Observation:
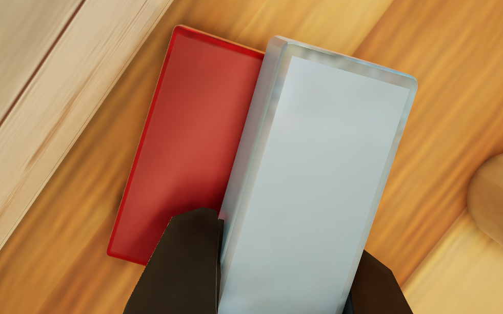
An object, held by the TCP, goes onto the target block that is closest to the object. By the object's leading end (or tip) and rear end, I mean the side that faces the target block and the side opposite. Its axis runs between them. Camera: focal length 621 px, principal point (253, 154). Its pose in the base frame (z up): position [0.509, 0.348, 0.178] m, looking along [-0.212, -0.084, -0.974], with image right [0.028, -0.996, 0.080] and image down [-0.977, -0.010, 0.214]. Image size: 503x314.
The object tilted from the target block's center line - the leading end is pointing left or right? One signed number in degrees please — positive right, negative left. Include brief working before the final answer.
Leading end at (290, 169)
20 mm back along its center line: (303, 192)
If it were straight, that would be at (303, 191)
The difference has a component of 0.5 px right
At about 4.67 px/mm, that's 0.5 / 4.67 = 0.1 mm
Its rear end leans asin(0.1 / 20) = 0° that way
Answer: 0
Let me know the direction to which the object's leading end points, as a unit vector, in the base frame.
[0.01, 0.01, -1.00]
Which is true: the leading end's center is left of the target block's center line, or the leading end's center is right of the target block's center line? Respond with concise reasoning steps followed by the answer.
Leading end at (290, 169), target block at (195, 163)
Gap along the axis ≈ 2.3 mm
Pushed straight on, it lands at (289, 167)
Its miss has a component of 93.1 px right
Scale that way ≈ 4.07 px/mm
Offset = 93.1 / 4.07 = 22.9 mm
Answer: Right
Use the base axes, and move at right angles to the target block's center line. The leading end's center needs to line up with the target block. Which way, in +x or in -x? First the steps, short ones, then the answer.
Move right ≈ -22.9 mm, along [0.03, -1.00, 0.00]
Move down in the image ≈ -1.4 mm, along [-1.00, -0.03, 0.00]
x: -22.9 × 0.03 + -1.4 × -1.0 = 0.7 mm
Answer: +x
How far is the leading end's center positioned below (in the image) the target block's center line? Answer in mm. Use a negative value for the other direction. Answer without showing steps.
+1.4
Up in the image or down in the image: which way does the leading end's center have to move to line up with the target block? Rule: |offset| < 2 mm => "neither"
neither
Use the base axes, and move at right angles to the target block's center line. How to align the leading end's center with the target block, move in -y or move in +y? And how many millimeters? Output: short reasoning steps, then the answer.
Move right ≈ -22.9 mm, along [0.03, -1.00, 0.00]
Move down in the image ≈ -1.4 mm, along [-1.00, -0.03, 0.00]
y: -22.9 × -1.0 + -1.4 × -0.03 = 22.9 mm
Answer: +y, 22.9 mm
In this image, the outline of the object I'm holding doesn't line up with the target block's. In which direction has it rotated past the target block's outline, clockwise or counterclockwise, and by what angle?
Counterclockwise, 3°.
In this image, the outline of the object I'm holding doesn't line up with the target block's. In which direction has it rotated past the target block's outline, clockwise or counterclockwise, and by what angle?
Counterclockwise, 3°.
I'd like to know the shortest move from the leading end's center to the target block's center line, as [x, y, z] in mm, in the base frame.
[0.8, 22.9, 0.0]
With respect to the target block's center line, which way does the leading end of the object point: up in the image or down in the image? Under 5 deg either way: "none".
none
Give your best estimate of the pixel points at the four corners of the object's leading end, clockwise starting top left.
(269, 33), (382, 66), (308, 292), (203, 267)
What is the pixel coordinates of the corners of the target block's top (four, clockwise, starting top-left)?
(173, 25), (293, 65), (216, 288), (102, 256)
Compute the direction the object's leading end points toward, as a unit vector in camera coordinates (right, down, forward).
[-0.09, -0.22, 0.97]
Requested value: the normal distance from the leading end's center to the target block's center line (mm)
22.9 mm
